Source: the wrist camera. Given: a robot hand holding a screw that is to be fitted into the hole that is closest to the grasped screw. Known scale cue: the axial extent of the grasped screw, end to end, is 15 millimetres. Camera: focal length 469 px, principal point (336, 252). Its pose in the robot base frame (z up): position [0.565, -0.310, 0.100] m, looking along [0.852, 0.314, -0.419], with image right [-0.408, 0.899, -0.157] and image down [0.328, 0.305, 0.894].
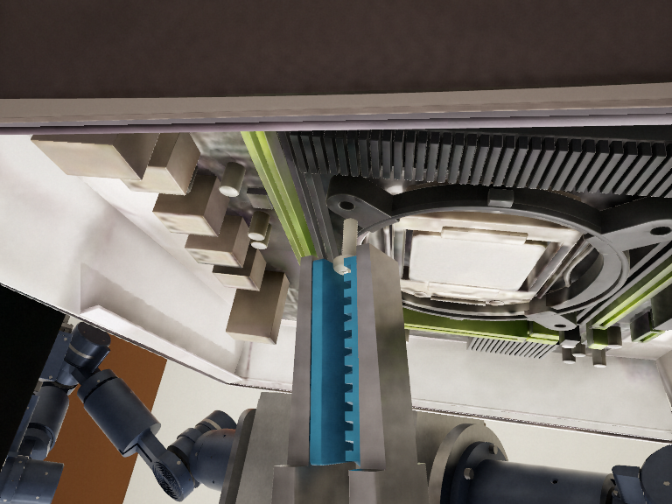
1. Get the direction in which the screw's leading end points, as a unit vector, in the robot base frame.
[0.04, -0.10, -0.99]
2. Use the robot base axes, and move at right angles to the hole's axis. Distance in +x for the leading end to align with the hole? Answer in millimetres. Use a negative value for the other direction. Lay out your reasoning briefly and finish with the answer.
Move right ≈ -1.8 mm, along [-0.36, 0.93, 0.00]
Move away from the camera ≈ -1.7 mm, along [0.93, 0.36, 0.00]
x: -1.8 × -0.36 + -1.7 × 0.93 = -0.9 mm
Answer: -0.9
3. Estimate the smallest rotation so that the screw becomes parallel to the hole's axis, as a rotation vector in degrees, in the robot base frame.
[6, 2, 0]
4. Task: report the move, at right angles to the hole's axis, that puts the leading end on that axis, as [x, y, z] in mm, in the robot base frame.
[-1.0, -2.3, 0.0]
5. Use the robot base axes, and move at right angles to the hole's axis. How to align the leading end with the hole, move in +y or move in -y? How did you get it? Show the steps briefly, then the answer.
Move right ≈ -1.8 mm, along [-0.36, 0.93, 0.00]
Move away from the camera ≈ -1.7 mm, along [0.93, 0.36, 0.00]
y: -1.8 × 0.93 + -1.7 × 0.36 = -2.3 mm
Answer: -y
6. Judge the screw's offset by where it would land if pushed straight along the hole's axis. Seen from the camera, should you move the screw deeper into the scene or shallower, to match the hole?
Shallower
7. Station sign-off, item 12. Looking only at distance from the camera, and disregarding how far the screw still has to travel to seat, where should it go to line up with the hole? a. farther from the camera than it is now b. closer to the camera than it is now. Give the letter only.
b
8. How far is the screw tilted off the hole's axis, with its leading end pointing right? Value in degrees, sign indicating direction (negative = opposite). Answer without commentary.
-6
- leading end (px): (350, 220)
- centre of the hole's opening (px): (346, 206)
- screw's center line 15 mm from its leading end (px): (348, 271)
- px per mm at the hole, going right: 3.6
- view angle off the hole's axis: 59 degrees
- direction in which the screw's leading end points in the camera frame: [0.05, -0.91, 0.42]
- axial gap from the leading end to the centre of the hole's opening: 3.3 mm
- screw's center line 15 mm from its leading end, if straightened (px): (342, 270)
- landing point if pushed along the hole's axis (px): (352, 210)
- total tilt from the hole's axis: 6 degrees
